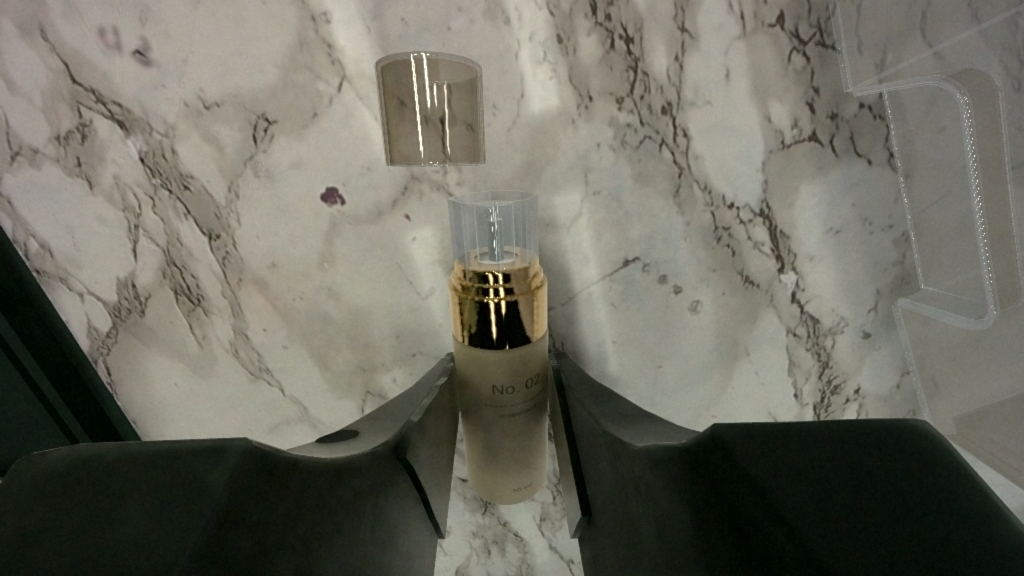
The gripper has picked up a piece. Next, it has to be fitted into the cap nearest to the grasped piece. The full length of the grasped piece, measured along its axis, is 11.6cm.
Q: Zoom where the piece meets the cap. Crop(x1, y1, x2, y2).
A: crop(270, 50, 720, 500)
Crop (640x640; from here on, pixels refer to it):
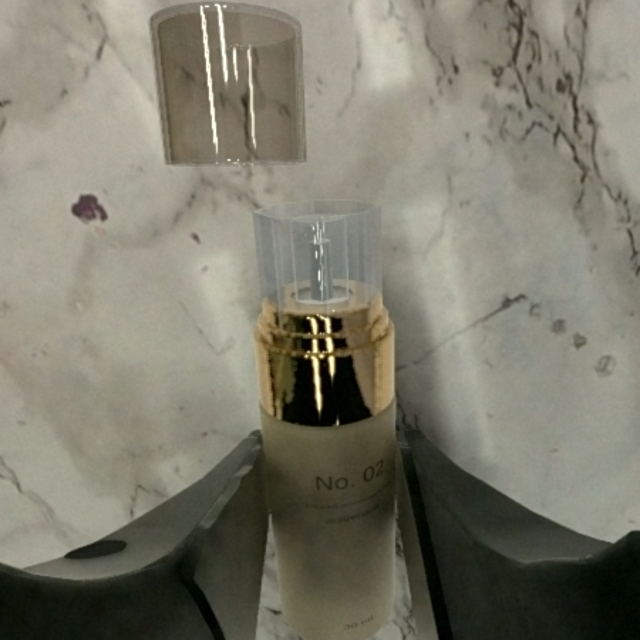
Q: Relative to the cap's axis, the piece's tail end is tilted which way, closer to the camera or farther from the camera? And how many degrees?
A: 4.9° farther
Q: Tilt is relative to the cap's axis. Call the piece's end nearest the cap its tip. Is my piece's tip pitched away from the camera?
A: No.
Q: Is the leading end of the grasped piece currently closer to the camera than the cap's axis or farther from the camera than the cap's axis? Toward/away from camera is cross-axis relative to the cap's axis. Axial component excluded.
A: Closer
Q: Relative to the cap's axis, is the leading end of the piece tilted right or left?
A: Left
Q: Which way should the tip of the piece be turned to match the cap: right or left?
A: Right
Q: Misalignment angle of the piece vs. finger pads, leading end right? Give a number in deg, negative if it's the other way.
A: 0.3
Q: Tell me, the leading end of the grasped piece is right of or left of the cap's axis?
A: Right
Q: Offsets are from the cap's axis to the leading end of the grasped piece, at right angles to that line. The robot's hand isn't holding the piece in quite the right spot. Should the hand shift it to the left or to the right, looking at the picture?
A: It should shift it to the left.
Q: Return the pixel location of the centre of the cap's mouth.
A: (237,164)
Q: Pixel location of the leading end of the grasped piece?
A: (317,207)
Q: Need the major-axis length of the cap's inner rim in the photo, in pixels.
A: 133
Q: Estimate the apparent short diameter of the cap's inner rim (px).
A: 3
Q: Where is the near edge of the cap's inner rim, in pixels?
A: (232,162)
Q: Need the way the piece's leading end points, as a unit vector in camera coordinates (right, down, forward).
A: [-0.03, -0.92, -0.38]
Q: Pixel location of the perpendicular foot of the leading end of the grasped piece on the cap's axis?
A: (240,205)
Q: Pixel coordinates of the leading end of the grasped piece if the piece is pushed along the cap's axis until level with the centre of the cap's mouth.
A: (315,161)
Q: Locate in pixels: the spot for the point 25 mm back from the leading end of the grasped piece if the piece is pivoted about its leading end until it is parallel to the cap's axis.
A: (320,318)
